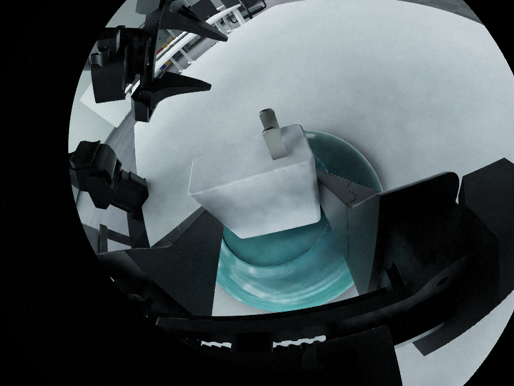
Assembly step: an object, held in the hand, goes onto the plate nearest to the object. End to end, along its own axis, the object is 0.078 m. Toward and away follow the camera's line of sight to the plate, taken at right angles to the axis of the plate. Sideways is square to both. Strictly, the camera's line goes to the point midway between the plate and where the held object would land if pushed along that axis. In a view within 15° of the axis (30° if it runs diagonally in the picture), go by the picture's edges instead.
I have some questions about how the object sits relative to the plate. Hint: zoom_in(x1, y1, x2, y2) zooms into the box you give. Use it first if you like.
zoom_in(150, 50, 470, 370)
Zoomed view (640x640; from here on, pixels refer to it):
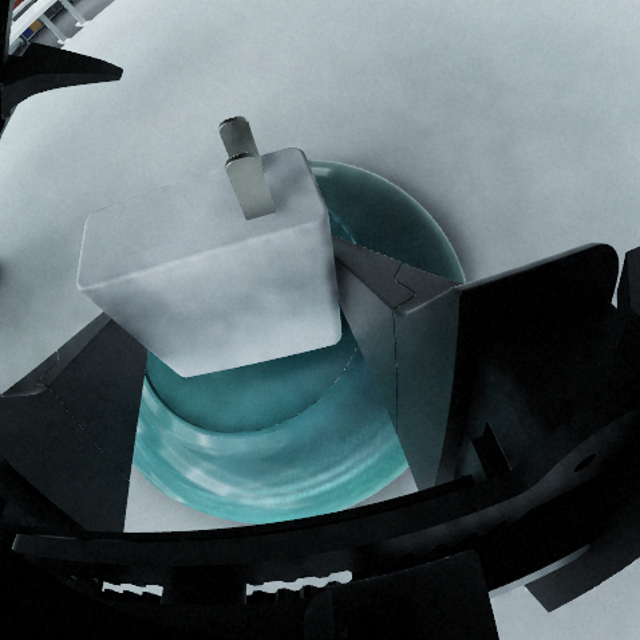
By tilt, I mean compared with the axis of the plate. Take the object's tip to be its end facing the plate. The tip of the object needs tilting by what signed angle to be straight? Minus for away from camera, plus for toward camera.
+3°
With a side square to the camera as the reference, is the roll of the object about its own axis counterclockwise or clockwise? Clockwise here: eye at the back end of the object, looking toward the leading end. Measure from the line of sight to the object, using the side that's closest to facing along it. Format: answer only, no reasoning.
Clockwise
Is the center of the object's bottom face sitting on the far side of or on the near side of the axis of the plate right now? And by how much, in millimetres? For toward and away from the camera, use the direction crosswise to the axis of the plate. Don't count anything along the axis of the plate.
17 mm to the near side
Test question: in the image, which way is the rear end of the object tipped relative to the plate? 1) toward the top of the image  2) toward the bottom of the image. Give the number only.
1
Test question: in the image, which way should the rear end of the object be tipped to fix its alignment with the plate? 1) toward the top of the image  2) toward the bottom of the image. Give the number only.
2
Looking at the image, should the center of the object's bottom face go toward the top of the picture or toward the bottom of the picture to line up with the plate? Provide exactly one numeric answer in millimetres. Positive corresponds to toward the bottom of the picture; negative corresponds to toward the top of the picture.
-5
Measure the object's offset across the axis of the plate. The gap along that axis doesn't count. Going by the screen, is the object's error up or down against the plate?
The error is down on the screen.
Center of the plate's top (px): (242, 302)
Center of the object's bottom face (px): (253, 329)
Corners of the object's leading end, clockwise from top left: (175, 316), (326, 278), (344, 343), (178, 379)
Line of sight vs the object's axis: 28°
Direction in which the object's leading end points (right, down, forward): [0.32, 0.51, 0.80]
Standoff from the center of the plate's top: 9 mm
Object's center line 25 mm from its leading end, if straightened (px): (220, 303)
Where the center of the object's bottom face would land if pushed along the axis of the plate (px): (263, 337)
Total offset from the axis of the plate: 18 mm
